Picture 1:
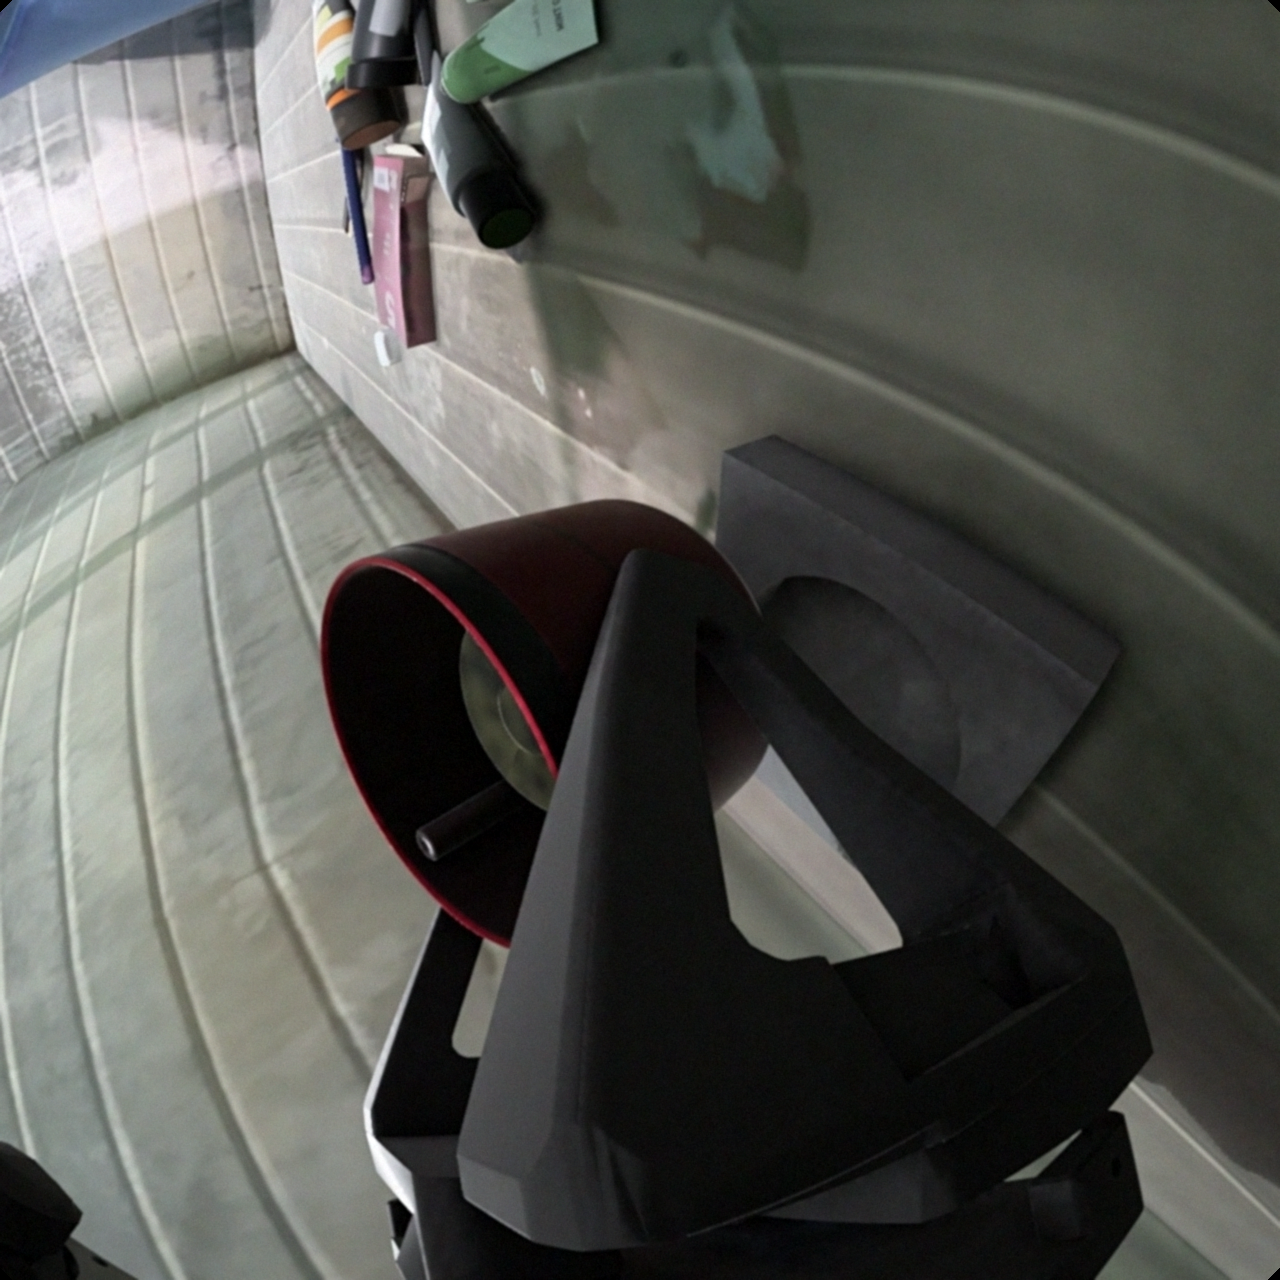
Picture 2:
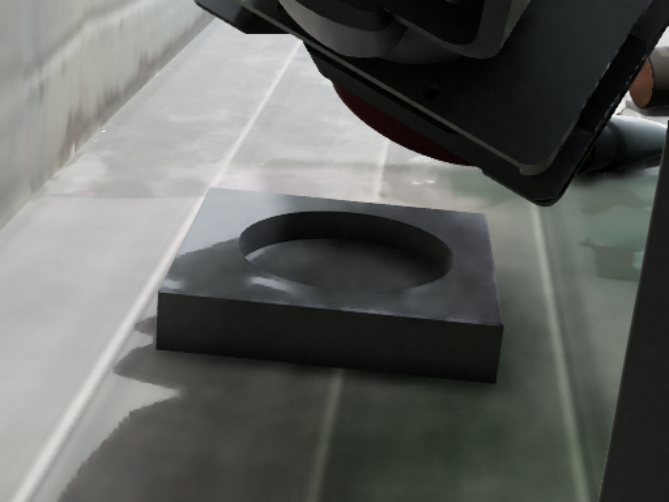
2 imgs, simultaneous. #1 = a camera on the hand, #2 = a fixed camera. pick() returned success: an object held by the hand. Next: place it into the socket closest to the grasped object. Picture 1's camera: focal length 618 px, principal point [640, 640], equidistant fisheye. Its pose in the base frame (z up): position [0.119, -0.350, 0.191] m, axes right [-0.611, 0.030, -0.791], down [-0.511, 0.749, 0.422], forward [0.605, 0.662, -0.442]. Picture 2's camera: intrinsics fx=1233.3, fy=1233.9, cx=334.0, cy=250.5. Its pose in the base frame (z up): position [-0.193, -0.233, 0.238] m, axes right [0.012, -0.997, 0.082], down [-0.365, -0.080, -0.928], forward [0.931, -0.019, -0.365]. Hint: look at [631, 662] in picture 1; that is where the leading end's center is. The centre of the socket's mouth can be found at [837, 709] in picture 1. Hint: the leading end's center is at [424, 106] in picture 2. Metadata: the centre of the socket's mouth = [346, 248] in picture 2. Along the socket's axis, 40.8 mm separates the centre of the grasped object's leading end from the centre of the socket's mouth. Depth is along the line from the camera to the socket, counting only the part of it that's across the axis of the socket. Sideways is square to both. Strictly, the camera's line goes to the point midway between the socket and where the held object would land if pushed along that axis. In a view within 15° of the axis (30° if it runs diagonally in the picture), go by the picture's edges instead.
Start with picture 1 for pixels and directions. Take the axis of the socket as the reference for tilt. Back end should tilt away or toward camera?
away
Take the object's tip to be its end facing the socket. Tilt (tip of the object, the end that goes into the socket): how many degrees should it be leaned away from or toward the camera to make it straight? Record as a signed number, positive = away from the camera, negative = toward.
-21°
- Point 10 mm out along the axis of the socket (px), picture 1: [810, 730]
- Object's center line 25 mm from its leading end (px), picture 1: [542, 709]
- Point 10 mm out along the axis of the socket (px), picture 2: [349, 218]
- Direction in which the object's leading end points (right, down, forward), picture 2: [-0.35, 0.76, 0.55]
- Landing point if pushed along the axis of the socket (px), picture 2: [411, 225]
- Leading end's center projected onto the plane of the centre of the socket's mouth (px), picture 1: [770, 585]
